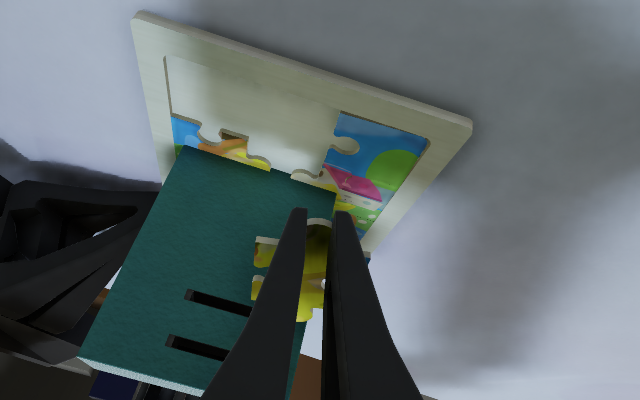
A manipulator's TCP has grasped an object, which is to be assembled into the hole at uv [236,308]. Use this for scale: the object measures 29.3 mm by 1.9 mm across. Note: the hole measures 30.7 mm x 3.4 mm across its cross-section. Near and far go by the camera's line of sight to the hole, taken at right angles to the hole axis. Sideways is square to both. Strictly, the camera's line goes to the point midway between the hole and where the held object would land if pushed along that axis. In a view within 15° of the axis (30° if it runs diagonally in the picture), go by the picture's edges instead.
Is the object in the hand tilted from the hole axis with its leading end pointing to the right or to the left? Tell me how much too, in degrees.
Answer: 8 deg right
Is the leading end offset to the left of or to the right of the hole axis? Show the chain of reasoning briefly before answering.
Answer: Leading end at [295, 318], hole at [236, 308]
Gap along the axis ≈ 8.6 mm
Pushed straight in, it lands at [291, 325]
Its miss has a component of 56.8 px to the right
Scale that way ≈ 2.98 px/mm
Offset = 56.8 / 2.98 = 19.1 mm
Answer: right
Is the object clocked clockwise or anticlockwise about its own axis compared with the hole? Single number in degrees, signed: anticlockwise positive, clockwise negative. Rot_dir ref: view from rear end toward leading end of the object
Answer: 7
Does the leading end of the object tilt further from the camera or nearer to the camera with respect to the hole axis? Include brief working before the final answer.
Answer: If it were straight, the object would be seen about 17° from end-on
It's seen about 27° from end-on
Its rear end leans 27 - 17 = 10° further from the camera, so its leading end points nearer to the camera
Answer: nearer
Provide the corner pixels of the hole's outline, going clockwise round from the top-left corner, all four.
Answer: [193, 290], [281, 316], [279, 325], [189, 300]
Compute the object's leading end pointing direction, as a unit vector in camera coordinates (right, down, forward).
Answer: [-0.16, 0.66, 0.73]
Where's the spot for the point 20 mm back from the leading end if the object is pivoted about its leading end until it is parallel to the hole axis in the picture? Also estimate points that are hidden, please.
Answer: [309, 301]
